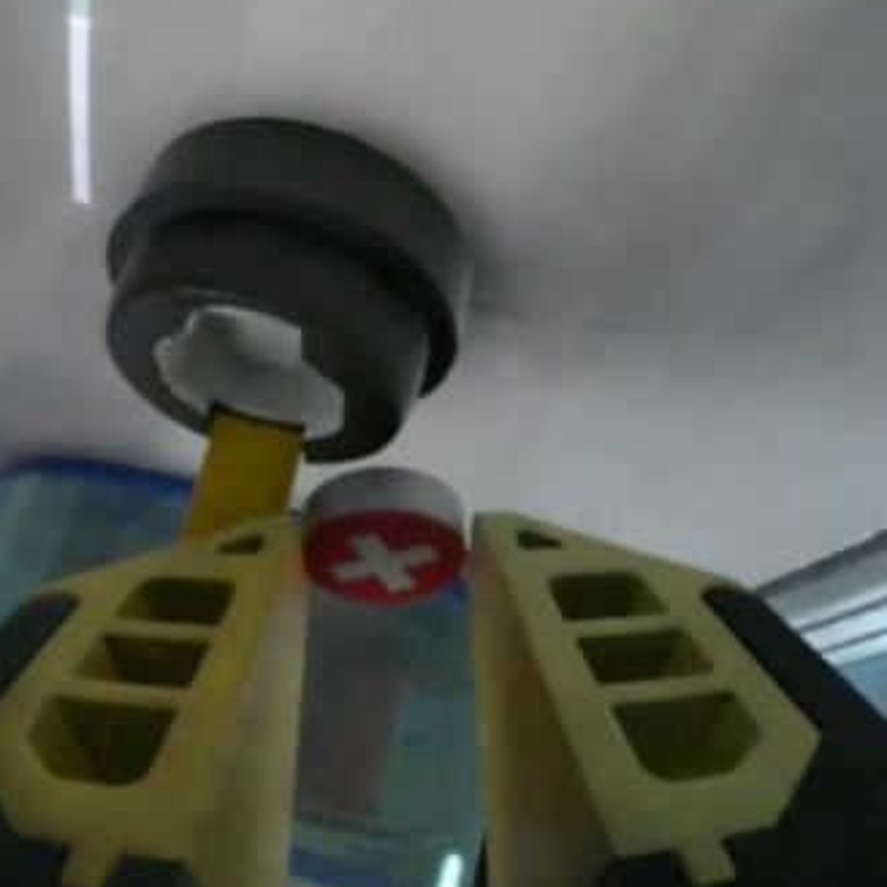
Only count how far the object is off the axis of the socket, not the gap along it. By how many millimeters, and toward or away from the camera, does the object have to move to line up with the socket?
10 mm toward the camera.

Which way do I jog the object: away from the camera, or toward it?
toward

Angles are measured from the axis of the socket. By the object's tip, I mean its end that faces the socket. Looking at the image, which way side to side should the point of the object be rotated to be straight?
Right

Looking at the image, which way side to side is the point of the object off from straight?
Left

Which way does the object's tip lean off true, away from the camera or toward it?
Away

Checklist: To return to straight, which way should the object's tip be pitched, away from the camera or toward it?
The tip should be pitched 16.8° toward the camera.

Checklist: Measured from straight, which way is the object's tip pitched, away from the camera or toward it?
The tip is pitched 16.8° away from the camera.

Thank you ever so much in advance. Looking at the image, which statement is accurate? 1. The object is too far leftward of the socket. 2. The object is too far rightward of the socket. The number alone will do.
2

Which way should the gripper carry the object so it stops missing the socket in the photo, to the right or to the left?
It should carry it to the left.
